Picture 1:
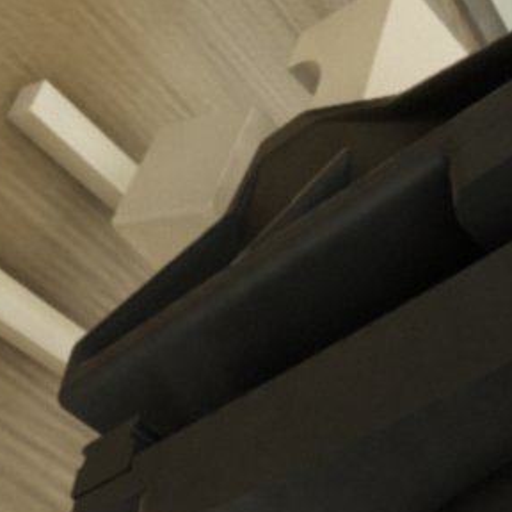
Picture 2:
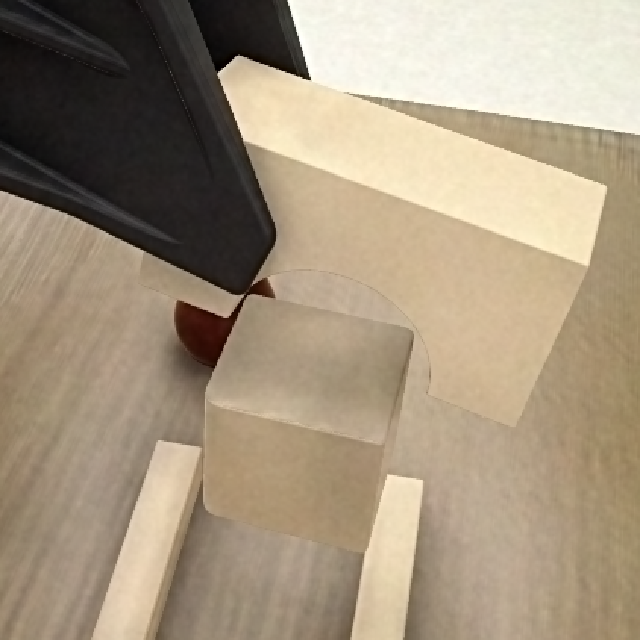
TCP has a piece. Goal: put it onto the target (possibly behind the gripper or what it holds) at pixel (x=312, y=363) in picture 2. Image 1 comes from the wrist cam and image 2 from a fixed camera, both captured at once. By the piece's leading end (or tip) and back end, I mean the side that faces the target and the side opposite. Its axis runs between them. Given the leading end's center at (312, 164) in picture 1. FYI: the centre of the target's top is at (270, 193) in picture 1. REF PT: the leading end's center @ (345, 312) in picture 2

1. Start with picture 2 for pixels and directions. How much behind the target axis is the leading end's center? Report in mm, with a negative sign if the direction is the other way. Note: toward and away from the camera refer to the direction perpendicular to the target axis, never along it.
1.5
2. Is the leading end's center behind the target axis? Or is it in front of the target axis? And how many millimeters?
1.5 mm behind
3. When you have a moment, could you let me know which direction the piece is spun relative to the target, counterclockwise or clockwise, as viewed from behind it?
Clockwise
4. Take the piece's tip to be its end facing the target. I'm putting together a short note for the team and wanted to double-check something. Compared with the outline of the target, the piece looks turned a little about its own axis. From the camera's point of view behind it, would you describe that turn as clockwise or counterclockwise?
Clockwise
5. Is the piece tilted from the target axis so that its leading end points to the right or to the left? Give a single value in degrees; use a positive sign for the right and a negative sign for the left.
-10
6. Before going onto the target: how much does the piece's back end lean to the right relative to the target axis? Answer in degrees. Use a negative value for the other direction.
10
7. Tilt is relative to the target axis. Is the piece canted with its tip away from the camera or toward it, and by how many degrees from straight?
Tip toward the camera, 11°
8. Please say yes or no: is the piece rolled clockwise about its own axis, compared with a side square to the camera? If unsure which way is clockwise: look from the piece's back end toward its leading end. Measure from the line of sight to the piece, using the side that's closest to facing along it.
Yes
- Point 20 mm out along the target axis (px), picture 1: (349, 180)
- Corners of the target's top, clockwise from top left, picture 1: (259, 97), (323, 182), (283, 291), (208, 206)
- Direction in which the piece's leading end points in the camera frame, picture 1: [-0.77, 0.35, 0.54]
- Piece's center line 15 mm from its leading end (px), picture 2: (371, 232)
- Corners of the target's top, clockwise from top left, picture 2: (248, 290), (418, 327), (383, 444), (198, 400)
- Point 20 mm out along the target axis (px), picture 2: (320, 271)
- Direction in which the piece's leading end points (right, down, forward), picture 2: [-0.22, 0.77, 0.60]
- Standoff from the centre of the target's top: 10.6 mm
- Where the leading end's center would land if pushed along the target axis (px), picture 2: (339, 359)
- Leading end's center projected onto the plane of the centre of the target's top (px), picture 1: (271, 172)
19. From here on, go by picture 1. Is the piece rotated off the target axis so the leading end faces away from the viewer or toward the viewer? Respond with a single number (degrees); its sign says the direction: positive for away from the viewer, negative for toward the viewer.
2
